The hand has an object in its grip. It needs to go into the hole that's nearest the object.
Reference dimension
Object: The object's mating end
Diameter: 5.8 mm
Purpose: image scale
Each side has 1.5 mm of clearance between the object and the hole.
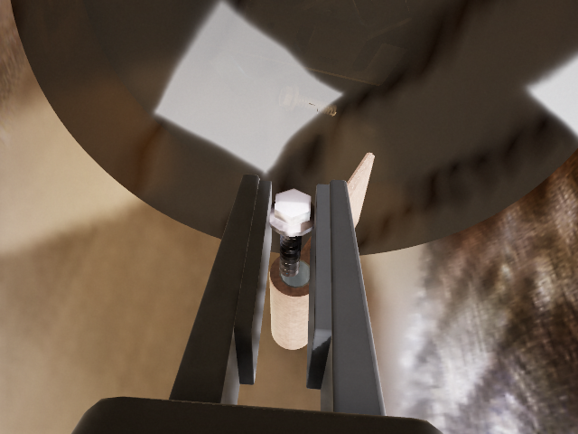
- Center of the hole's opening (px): (295, 273)
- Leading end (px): (289, 270)
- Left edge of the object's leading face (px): (279, 269)
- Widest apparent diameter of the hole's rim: 30 px
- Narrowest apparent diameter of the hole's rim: 26 px
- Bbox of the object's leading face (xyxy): [279, 262, 299, 278]
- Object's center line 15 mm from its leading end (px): (291, 236)
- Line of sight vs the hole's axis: 30°
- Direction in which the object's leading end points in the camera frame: [-0.03, 0.68, 0.73]
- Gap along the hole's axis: 2.3 mm
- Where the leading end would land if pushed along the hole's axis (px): (289, 274)
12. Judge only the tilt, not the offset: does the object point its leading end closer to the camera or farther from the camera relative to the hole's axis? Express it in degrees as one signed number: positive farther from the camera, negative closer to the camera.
-5
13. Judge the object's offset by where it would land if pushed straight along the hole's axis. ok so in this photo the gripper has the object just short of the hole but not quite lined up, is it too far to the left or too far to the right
too far to the left
